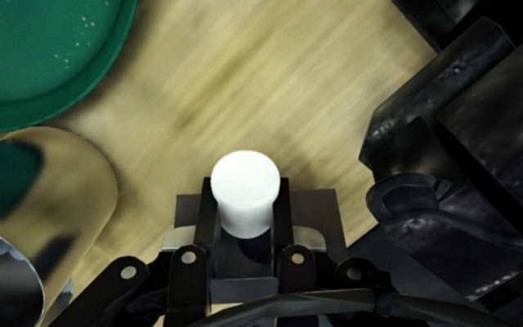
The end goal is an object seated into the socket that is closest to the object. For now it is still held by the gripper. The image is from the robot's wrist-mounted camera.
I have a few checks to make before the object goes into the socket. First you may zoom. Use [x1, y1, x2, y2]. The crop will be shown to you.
[150, 167, 310, 327]
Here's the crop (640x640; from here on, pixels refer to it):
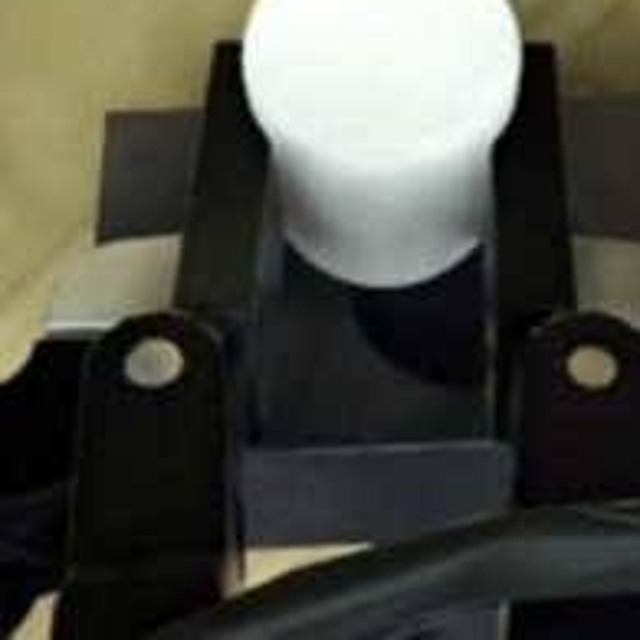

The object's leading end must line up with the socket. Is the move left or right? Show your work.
Leading end at x=385, y=186, socket at x=467, y=268
Gap along the axis ≈ 11.4 mm
Pushed straight in, it lands at x=386, y=228
Its miss has a component of 81.4 px left
Scale that way ≈ 8.22 px/mm
Offset = 81.4 / 8.22 = 9.9 mm
Answer: right

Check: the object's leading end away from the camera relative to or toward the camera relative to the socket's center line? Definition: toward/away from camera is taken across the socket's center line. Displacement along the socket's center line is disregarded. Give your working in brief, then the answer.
Leading end at x=385, y=186, socket at x=467, y=268
Gap along the axis ≈ 11.4 mm
Pushed straight in, it lands at x=386, y=228
Its miss has a component of 38.7 px away from the camera
Scale that way ≈ 7.54 px/mm
Offset = 38.7 / 7.54 = 5.1 mm
Answer: away
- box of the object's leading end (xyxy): [271, 90, 497, 291]
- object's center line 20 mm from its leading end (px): x=383, y=99
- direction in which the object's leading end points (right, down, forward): [-0.02, 0.57, 0.82]
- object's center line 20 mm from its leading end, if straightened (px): x=381, y=99
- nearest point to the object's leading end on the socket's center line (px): x=470, y=227
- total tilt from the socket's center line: 0°
